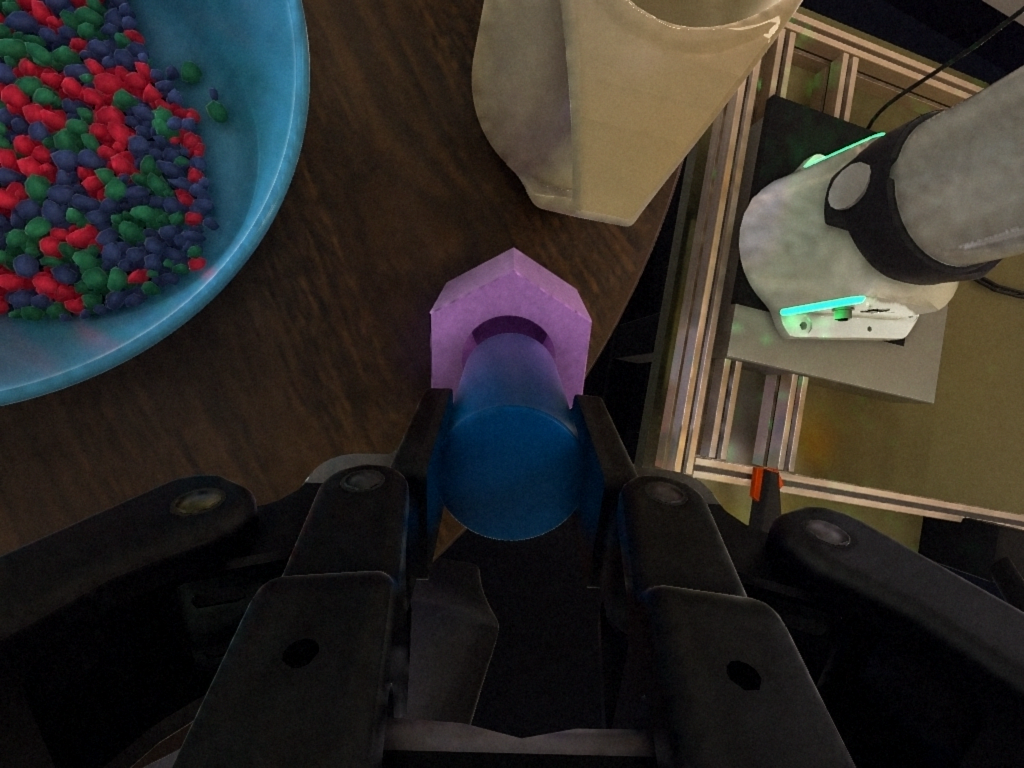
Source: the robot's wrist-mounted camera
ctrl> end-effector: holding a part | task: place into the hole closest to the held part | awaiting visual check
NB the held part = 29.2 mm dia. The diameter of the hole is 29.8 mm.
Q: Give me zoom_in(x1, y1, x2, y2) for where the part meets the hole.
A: zoom_in(290, 250, 620, 580)
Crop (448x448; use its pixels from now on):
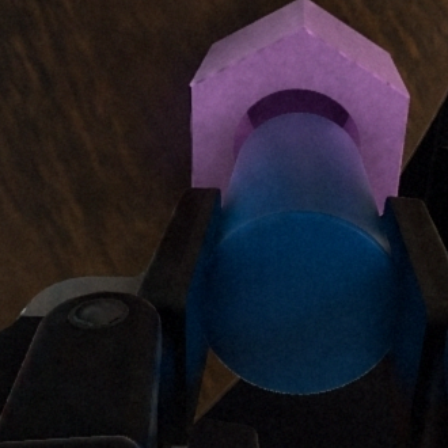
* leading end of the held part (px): (299, 174)
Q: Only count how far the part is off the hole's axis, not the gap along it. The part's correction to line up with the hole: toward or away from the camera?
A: Toward
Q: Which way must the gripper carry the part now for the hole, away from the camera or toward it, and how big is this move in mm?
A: Toward the camera, 3.8 mm.
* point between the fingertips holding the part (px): (300, 244)
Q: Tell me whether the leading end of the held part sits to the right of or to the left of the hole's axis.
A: right
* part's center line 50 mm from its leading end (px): (300, 276)
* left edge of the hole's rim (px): (232, 149)
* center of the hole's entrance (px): (297, 150)
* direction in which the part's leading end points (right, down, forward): [-0.01, -0.33, 0.94]
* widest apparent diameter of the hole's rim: 128 px
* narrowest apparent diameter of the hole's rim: 118 px
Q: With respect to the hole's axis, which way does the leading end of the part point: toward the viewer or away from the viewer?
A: away
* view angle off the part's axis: 18°
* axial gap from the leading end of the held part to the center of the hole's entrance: 4.8 mm
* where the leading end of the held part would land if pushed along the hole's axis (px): (299, 165)
